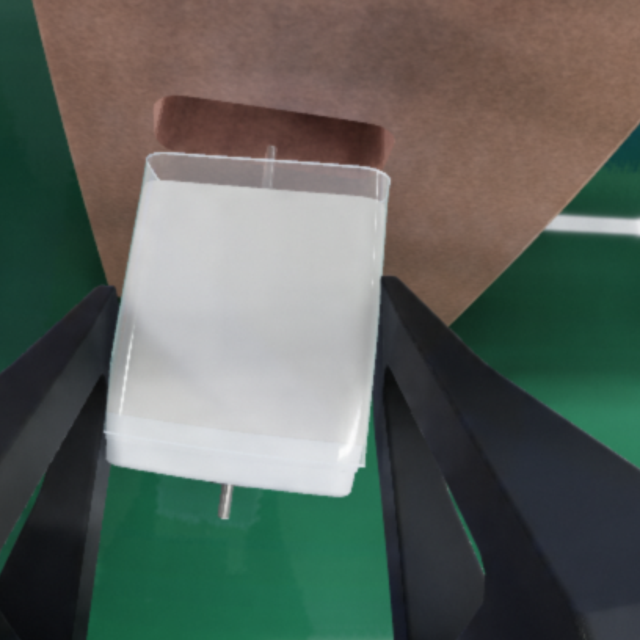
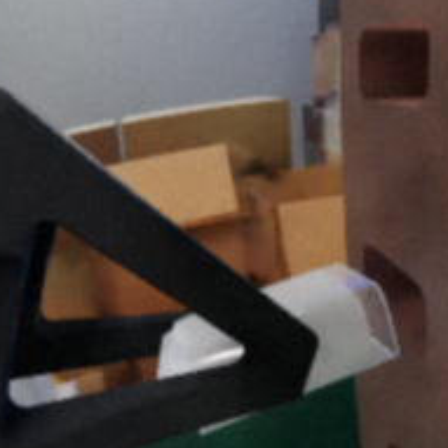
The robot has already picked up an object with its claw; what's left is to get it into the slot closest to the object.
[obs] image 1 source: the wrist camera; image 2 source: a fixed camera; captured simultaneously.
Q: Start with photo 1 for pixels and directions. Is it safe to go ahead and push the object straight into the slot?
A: Not yet. Swing the object's tail end 9° towards the camera, pivoting on its leading end. Roll it 10° clockwise, as seen from its tail end. Then slide it straight in.
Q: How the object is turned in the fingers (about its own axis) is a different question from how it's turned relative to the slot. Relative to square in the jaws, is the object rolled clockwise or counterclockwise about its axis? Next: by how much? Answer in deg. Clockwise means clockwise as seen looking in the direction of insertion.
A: 7° counterclockwise
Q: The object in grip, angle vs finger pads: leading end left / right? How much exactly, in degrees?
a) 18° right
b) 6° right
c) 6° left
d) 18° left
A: b
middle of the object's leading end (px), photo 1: (272, 146)
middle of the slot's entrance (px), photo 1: (271, 139)
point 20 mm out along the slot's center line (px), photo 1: (258, 240)
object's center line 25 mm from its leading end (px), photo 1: (254, 284)
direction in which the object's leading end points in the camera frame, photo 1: [0.13, -0.92, 0.37]
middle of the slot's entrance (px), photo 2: (391, 296)
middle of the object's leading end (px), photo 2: (386, 297)
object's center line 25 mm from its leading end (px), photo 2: (293, 331)
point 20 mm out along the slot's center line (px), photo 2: (315, 311)
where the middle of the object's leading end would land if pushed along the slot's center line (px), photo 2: (391, 296)
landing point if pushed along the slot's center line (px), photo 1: (273, 139)
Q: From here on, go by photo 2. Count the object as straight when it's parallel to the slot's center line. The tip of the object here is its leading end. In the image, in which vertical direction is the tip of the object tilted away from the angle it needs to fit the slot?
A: Up
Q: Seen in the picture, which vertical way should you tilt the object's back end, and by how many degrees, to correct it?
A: Up, 8°
